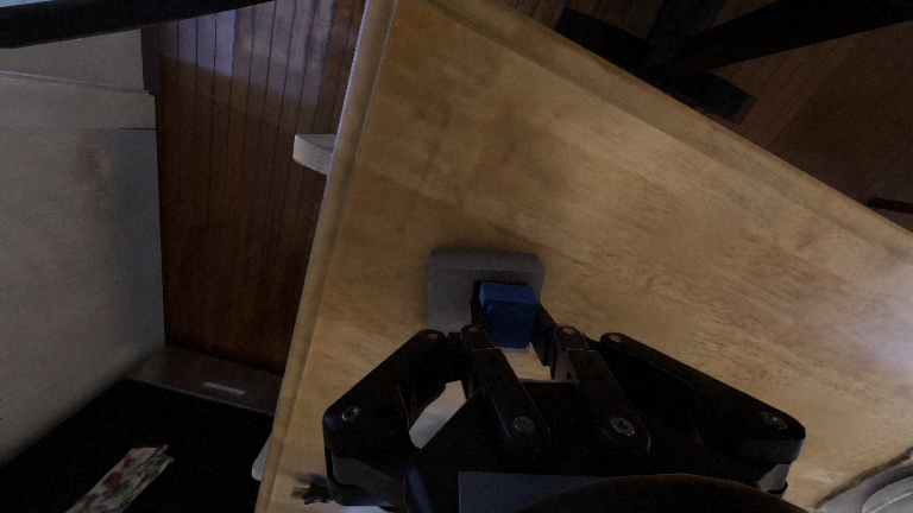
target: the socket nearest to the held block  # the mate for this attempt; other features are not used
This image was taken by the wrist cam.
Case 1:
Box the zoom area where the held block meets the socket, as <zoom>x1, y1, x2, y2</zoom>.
<zoom>430, 250, 550, 370</zoom>
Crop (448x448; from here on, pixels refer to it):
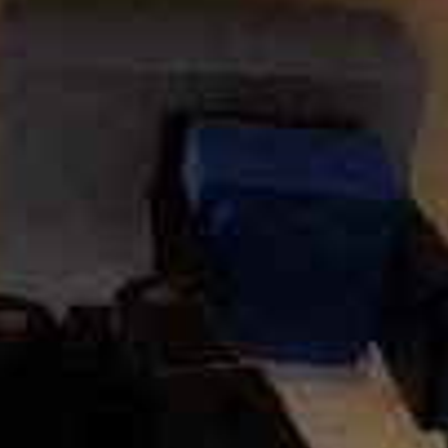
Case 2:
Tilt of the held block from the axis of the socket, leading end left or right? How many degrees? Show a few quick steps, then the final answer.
Leading end at (268, 205)
20 mm back along its center line: (287, 279)
If it were straight, that would be at (286, 281)
The difference has a component of 2.1 px right
At about 6.54 px/mm, that's 2.1 / 6.54 = 0.3 mm
Its rear end leans asin(0.3 / 20) = 1° that way, so its leading end points left
Answer: left, 1°
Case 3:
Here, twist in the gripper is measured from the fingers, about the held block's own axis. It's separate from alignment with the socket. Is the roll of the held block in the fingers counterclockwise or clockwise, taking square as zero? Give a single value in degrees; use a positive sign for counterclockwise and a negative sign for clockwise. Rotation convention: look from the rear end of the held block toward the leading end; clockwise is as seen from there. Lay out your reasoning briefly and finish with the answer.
Across its leading end, its midline runs from (177, 196) to (359, 214)
Square in the fingers, that would run from (176, 204) to (360, 207)
So it's rolled about 6° clockwise
Answer: -6
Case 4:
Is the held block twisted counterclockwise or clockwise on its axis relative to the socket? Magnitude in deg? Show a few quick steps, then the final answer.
Across its leading end, its midline runs from (177, 196) to (359, 214)
Matched to the socket, that would run from (176, 201) to (360, 209)
So it's rolled about 4° clockwise
Answer: clockwise, 4°
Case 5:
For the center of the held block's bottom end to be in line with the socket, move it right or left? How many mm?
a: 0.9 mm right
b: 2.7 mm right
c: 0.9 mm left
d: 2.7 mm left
d
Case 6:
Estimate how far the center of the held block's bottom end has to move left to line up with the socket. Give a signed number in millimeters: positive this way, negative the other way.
+2.7
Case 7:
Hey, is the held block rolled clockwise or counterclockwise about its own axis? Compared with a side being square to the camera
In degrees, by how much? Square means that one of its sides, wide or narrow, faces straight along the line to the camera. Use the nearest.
clockwise, 22°
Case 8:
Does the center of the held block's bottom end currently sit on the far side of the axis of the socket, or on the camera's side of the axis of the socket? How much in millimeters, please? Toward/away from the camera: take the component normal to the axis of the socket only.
camera's side, 2.2 mm
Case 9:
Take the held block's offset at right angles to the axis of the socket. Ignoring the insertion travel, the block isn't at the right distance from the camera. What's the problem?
It's too close to the camera.
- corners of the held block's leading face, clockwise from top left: (191, 116), (379, 135), (339, 288), (164, 271)
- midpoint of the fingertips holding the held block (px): (270, 237)
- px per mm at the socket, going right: 5.6
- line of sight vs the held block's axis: 35°
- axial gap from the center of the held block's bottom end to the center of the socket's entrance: 5.9 mm
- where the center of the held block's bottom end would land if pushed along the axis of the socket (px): (263, 185)
